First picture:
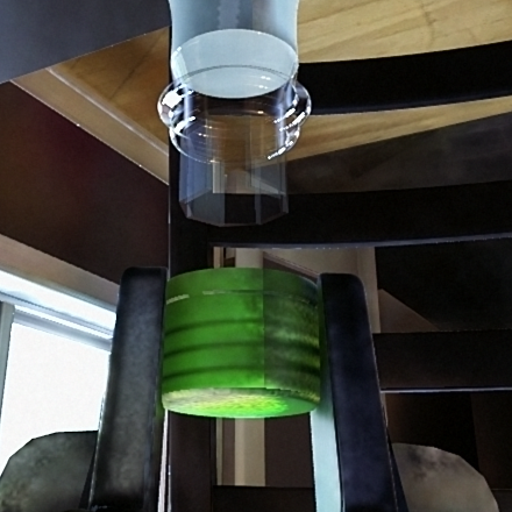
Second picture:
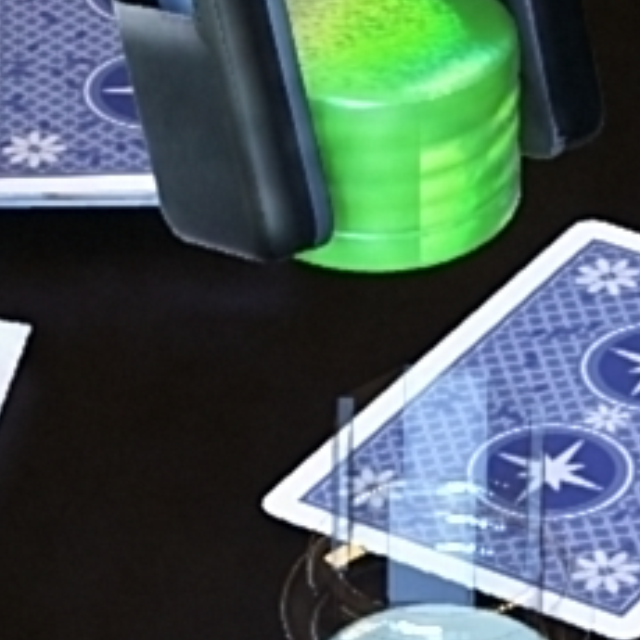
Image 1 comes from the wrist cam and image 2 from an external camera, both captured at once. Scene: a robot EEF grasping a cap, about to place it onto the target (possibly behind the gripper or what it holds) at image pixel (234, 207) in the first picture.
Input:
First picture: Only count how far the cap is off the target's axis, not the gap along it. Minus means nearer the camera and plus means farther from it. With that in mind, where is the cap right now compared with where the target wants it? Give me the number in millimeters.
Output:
-11.2 mm

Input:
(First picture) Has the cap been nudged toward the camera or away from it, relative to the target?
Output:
Toward it
